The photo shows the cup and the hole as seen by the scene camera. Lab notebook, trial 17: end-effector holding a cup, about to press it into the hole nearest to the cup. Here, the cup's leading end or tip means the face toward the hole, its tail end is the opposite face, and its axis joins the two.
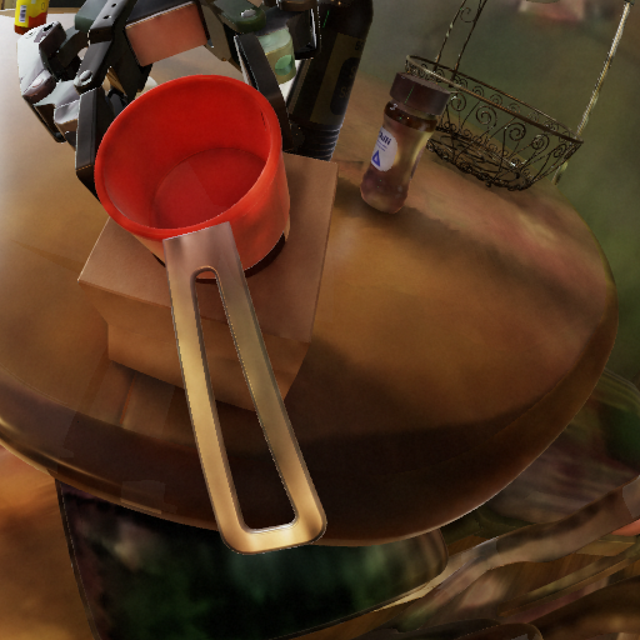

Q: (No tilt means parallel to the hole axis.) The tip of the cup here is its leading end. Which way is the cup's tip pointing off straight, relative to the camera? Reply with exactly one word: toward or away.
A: away

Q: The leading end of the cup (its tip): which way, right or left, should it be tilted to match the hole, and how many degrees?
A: Left, 12°

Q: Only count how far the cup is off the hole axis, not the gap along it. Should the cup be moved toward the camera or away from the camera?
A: away from the camera
